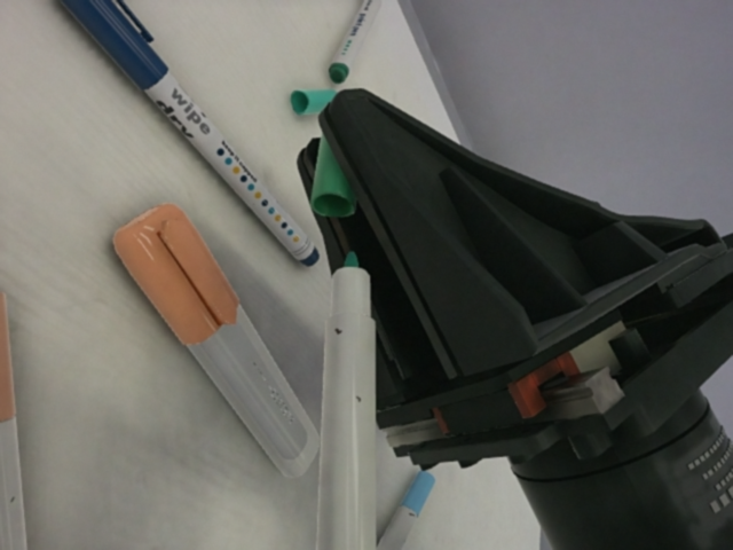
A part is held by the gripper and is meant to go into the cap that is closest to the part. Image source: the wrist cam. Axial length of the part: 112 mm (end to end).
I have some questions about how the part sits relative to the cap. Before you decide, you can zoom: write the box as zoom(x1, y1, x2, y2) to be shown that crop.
zoom(220, 160, 490, 430)
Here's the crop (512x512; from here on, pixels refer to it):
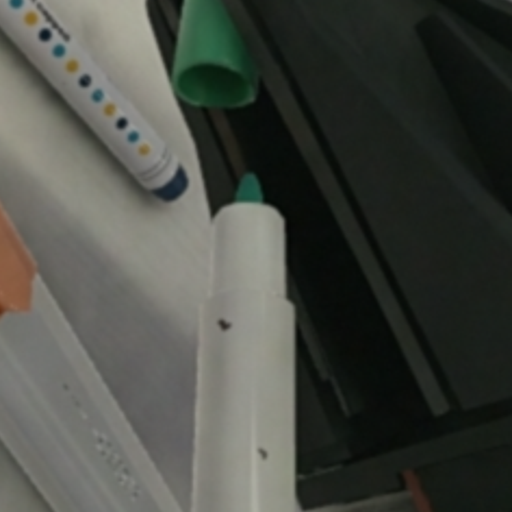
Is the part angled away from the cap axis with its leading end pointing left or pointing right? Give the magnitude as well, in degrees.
Left, 4.6°
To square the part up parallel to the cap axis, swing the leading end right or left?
Right
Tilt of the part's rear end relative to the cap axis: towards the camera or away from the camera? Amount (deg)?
Away, 2.6°
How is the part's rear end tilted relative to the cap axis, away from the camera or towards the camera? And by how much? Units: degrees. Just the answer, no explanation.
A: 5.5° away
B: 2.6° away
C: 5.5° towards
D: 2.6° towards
B
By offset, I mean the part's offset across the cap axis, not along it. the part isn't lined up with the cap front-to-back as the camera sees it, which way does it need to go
forward, toward the camera
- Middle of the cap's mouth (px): [213, 86]
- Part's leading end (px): [249, 174]
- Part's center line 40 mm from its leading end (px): [244, 482]
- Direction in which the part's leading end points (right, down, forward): [0.00, -0.91, 0.41]
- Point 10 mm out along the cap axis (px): [205, 147]
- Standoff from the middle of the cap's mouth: 12.3 mm
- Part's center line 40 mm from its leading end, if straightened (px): [217, 478]
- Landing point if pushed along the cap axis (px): [257, 98]
